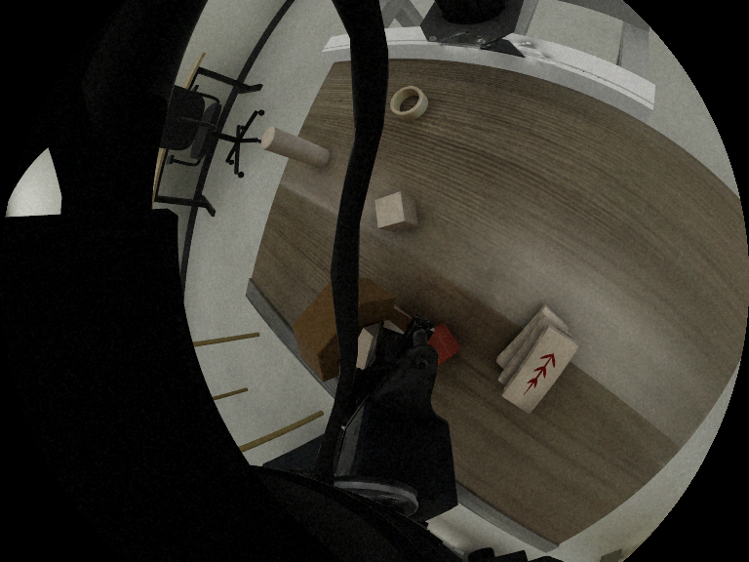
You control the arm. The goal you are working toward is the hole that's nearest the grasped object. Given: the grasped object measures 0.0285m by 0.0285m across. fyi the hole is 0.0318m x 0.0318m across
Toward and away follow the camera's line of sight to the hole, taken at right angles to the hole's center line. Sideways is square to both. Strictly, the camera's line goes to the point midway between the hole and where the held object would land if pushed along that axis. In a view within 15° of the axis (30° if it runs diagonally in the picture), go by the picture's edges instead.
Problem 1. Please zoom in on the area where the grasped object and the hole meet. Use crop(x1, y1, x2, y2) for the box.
crop(310, 280, 420, 390)
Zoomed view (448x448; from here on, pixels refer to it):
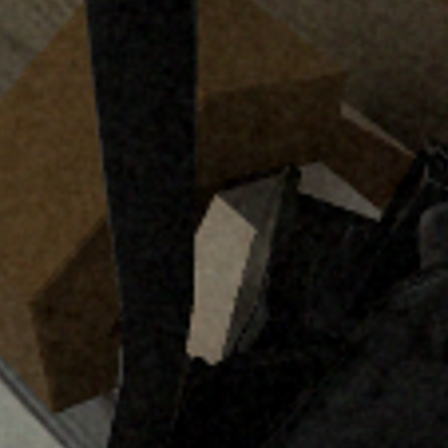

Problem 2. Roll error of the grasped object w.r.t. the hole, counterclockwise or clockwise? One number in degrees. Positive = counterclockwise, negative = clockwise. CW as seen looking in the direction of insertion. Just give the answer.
3

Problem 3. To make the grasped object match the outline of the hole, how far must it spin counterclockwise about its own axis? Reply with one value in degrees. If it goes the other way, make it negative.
-3

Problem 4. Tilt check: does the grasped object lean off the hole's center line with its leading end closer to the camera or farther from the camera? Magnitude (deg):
Farther, 1 degree
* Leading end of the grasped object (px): (238,239)
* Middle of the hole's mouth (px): (201,249)
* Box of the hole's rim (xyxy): [106, 161, 292, 338]
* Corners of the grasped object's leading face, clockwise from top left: (214,193), (319,159), (257,277), (153,320)
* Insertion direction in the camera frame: [-0.71, -0.52, 0.48]
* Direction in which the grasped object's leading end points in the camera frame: [-0.69, -0.53, 0.49]
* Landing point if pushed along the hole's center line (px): (226,229)
